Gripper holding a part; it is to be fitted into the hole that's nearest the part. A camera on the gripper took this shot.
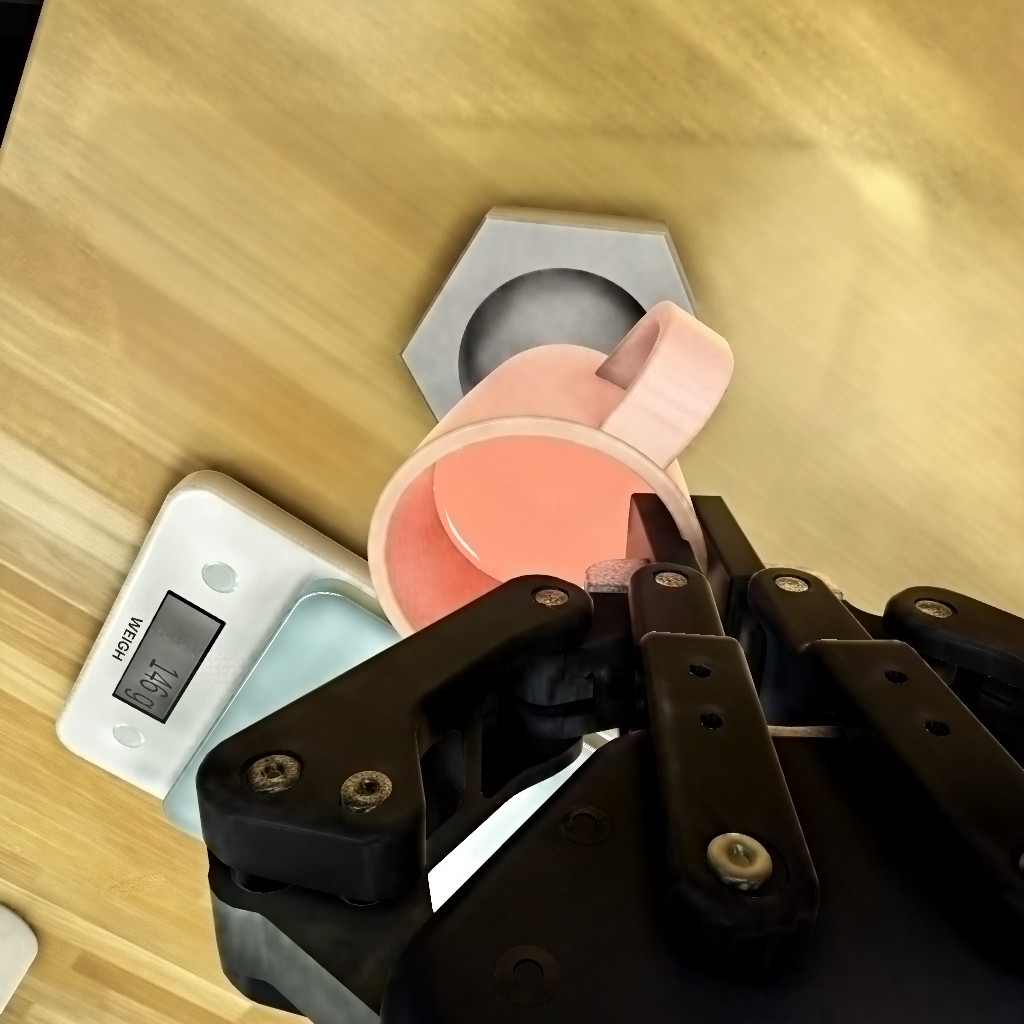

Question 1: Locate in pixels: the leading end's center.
(562, 431)

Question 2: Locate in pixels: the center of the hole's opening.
(559, 373)

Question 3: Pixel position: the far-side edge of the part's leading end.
(544, 509)

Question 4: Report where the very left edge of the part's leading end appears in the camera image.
(473, 411)

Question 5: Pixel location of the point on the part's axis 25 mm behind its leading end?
(553, 475)

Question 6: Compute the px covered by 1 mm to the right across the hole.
3.8

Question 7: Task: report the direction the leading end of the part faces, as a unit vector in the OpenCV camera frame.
[0.14, -0.49, 0.86]

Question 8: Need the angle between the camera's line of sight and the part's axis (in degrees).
24

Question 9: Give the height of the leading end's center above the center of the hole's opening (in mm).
15

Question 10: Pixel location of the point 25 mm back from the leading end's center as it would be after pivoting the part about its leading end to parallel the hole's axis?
(553, 476)

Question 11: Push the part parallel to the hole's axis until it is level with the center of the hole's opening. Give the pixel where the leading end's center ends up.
(567, 409)

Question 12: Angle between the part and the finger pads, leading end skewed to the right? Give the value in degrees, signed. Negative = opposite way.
7

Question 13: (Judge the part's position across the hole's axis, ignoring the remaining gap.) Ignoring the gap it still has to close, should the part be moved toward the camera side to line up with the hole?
Yes

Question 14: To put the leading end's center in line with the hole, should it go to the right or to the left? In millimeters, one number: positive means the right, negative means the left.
-4

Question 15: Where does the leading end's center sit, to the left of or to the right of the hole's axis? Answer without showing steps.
right
